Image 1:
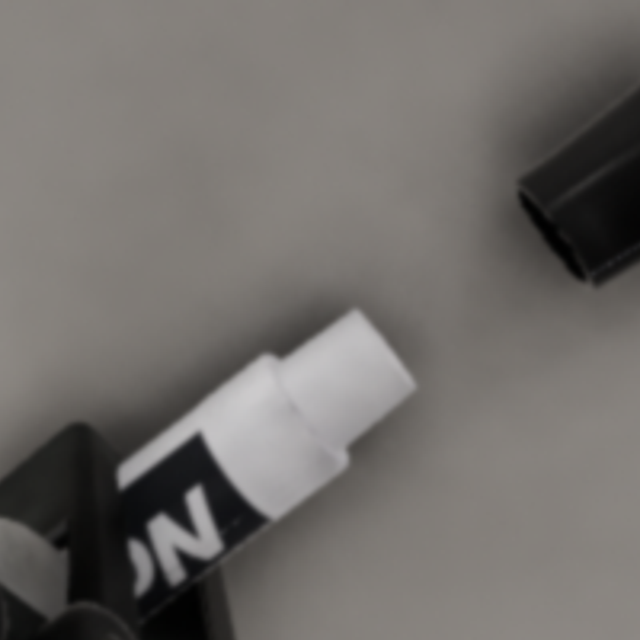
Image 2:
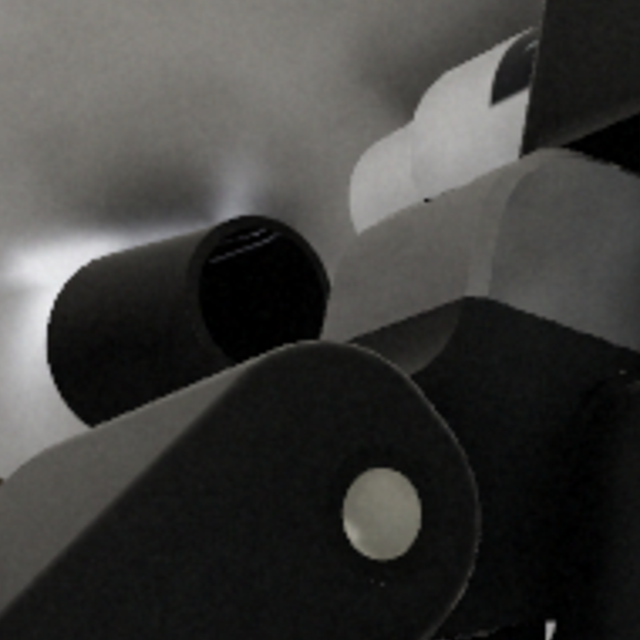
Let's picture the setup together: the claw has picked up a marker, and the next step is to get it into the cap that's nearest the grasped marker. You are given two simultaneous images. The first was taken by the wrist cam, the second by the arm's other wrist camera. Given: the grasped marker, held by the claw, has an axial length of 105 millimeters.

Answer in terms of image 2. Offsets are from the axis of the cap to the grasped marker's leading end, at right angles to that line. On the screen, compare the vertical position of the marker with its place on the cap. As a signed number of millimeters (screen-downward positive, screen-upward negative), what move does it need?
+2.9 mm
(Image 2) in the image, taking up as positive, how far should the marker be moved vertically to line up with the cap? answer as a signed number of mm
-2.9 mm
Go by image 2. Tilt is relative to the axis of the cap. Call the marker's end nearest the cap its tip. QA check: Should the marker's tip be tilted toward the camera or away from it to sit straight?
The tip should be tilted 3° toward the camera.
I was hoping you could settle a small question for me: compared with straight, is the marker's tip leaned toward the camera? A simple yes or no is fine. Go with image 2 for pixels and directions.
No
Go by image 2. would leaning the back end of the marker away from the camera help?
yes
